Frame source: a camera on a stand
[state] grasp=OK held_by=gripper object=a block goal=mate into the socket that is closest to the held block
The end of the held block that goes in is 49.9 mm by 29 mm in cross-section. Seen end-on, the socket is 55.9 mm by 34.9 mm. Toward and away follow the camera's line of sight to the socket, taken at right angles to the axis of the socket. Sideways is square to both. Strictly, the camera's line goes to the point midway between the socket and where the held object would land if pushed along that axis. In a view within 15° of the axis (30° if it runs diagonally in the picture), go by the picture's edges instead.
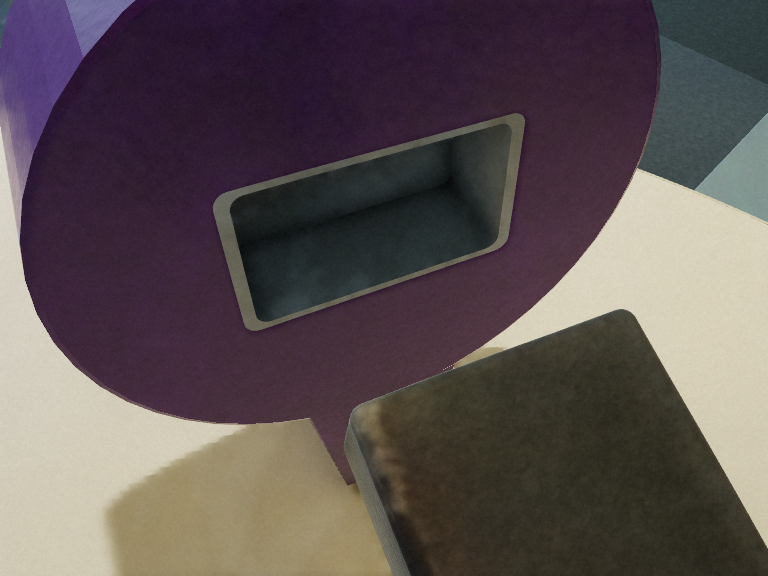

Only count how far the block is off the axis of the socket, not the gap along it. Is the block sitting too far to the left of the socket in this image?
No
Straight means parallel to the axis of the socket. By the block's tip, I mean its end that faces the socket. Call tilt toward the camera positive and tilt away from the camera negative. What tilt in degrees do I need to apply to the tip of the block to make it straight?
-18.6°
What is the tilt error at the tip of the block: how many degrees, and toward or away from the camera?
18.6° toward the camera
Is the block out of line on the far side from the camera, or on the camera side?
On the far side from the camera, 3 mm.
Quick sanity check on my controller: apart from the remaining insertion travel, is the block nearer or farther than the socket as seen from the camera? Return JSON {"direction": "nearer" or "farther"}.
{"direction": "farther"}
